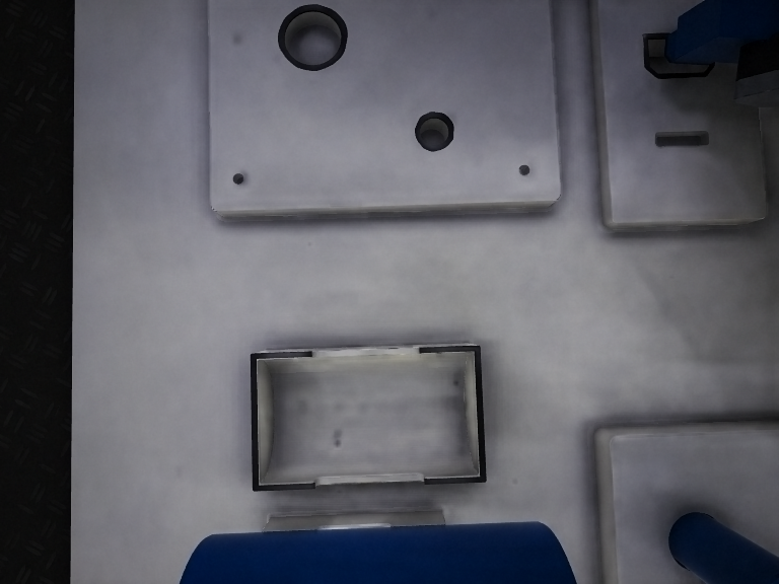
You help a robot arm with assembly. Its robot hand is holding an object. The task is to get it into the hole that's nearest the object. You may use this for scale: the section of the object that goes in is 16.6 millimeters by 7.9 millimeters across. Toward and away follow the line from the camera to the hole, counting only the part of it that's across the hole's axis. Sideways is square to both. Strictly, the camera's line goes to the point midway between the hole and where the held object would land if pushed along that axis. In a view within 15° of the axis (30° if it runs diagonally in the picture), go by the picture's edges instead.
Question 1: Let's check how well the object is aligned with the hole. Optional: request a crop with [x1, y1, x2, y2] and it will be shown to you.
[599, 0, 779, 180]
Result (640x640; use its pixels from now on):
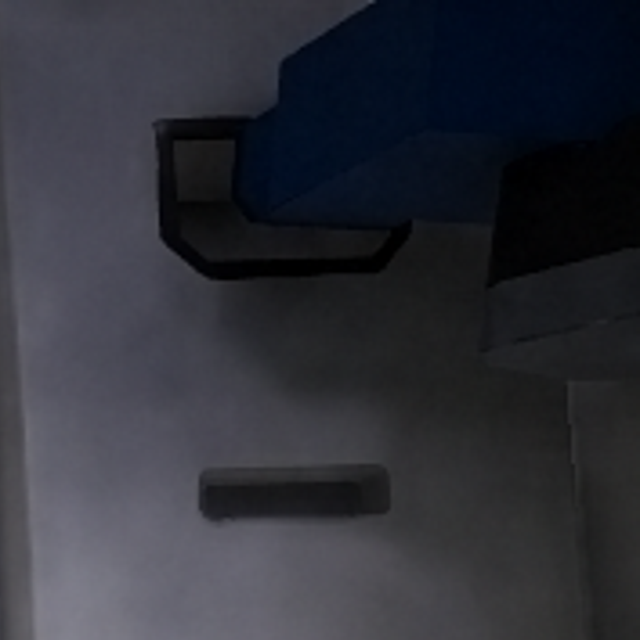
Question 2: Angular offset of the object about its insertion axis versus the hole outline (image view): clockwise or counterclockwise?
clockwise
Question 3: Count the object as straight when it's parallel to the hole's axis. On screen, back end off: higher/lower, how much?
Lower, 11°
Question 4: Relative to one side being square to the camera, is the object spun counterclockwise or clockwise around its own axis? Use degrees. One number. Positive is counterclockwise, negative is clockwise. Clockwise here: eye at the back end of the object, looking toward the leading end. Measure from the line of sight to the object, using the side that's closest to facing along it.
-29
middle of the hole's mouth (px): (285, 196)
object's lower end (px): (321, 181)
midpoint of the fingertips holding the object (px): (538, 116)
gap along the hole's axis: 4.6 mm
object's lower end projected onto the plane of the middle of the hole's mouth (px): (290, 208)
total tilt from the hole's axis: 12 degrees
